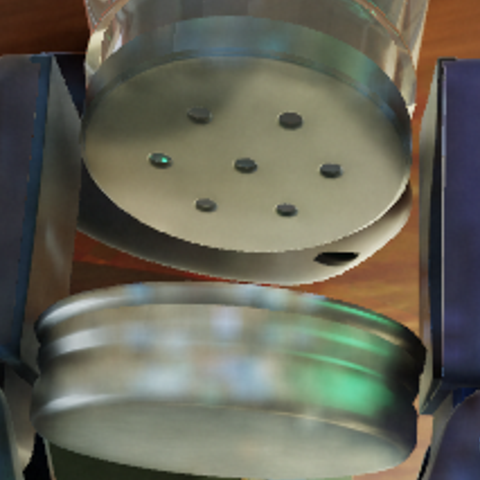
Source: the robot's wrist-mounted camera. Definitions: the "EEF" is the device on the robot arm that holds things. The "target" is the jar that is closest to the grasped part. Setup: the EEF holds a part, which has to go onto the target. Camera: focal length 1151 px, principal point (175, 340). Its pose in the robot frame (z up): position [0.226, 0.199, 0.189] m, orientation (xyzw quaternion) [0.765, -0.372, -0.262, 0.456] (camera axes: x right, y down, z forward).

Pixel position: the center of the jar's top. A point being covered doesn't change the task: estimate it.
(243, 168)

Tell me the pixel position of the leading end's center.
(232, 345)

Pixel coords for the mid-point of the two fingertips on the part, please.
(245, 77)

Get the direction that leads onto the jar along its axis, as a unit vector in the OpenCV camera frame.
[0.06, -0.89, 0.45]

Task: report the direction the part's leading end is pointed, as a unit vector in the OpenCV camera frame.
[0.06, -0.96, 0.27]

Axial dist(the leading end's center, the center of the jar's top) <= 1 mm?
No

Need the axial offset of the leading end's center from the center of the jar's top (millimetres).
23.7 mm

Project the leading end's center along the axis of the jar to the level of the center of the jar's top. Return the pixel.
(239, 179)

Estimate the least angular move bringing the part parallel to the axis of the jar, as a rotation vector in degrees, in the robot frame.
[-6, 9, 0]

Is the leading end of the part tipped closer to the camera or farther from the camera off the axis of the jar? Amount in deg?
Closer, 11°

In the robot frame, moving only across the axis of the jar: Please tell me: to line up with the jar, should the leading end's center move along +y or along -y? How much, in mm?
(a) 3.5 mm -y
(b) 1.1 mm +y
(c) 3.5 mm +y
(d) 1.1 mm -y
b

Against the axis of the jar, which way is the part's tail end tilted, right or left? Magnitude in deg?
0°

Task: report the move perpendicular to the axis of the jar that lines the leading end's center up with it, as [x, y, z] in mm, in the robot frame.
[2.2, 1.1, 0.0]

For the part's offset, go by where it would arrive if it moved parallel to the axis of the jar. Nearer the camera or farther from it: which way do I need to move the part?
Nearer the camera.

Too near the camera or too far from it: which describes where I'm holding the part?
Too far from it.
